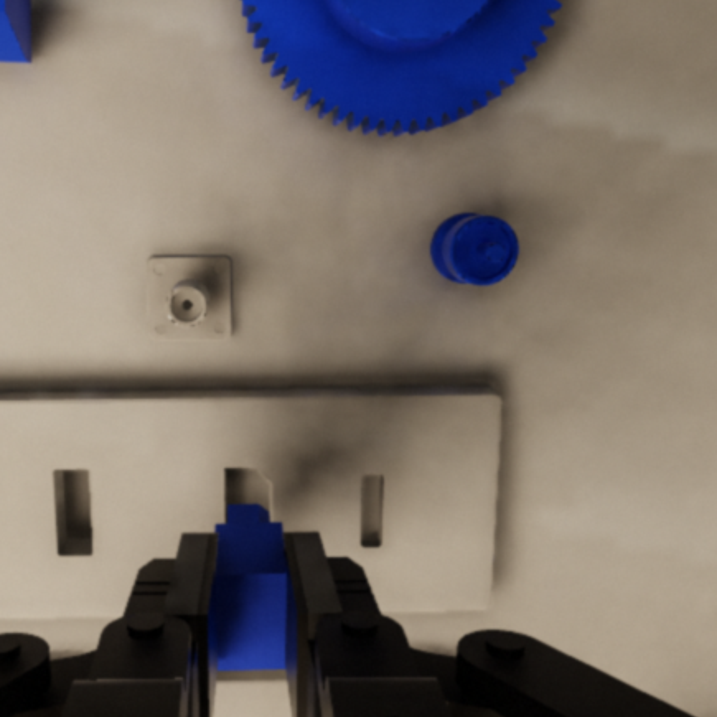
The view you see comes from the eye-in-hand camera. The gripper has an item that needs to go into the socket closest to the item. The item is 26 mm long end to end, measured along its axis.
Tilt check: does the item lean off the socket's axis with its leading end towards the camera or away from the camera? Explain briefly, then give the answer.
If it were straight, the item would be seen about 22° from end-on
It's seen about 34° from end-on
Its rear end leans 34 - 22 = 12° away from the camera, so its leading end points towards the camera
Final answer: Towards

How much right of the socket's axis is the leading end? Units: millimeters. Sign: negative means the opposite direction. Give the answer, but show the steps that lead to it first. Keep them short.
Leading end at (249, 538), socket at (248, 509)
Gap along the axis ≈ 12.0 mm
Pushed straight in, it lands at (248, 518)
Its miss has a component of 1.1 px left
Scale that way ≈ 4.64 px/mm
Offset = 1.1 / 4.64 = 0.2 mm
Final answer: -0.2

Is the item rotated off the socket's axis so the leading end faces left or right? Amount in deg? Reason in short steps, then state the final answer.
Leading end at (249, 538)
20 mm back along its center line: (250, 602)
If it were straight, that would be at (252, 580)
The difference has a component of 3.1 px left
At about 5.56 px/mm, that's 3.1 / 5.56 = 0.6 mm
Its rear end leans asin(0.6 / 20) = 2° that way, so its leading end points right
Final answer: Right, 2°

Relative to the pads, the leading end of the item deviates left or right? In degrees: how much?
0°

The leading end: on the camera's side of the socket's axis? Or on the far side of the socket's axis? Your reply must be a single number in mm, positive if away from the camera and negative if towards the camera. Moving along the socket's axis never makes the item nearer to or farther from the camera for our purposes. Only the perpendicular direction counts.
1.9
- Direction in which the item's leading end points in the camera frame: [-0.01, -0.42, 0.91]
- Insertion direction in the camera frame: [-0.02, -0.20, 0.98]
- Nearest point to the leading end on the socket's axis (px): (250, 529)
